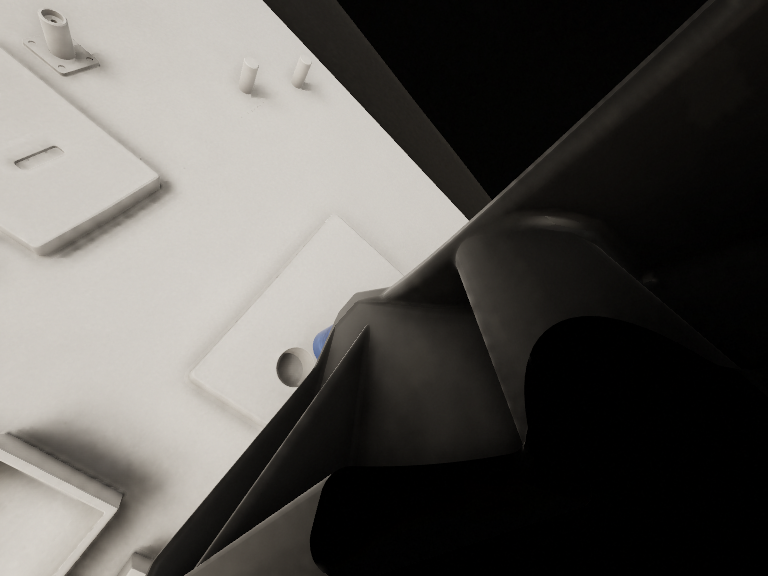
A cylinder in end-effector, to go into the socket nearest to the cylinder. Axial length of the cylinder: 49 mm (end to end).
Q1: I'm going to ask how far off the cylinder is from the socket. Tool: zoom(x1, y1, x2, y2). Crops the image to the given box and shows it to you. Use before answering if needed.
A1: zoom(260, 290, 370, 400)
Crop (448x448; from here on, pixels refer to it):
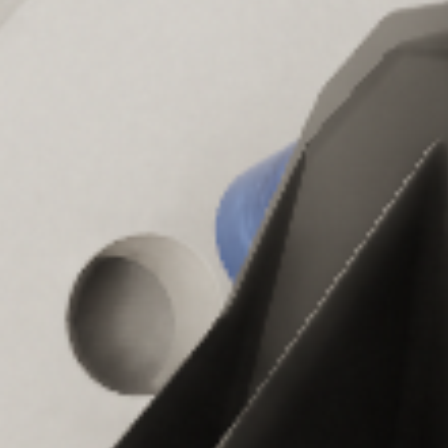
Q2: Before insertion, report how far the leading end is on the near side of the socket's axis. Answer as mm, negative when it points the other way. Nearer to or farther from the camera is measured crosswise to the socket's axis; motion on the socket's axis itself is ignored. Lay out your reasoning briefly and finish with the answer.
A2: Leading end at [283, 236], socket at [146, 313]
Gap along the axis ≈ 13.6 mm
Pushed straight in, it lands at [233, 256]
Its miss has a component of 100.3 px to the far side
Scale that way ≈ 8.91 px/mm
Offset = 100.3 / 8.91 = 11.3 mm
Final answer: -11.3
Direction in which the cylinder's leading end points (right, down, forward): [-0.54, 0.33, 0.77]
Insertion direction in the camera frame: [-0.55, 0.32, 0.77]
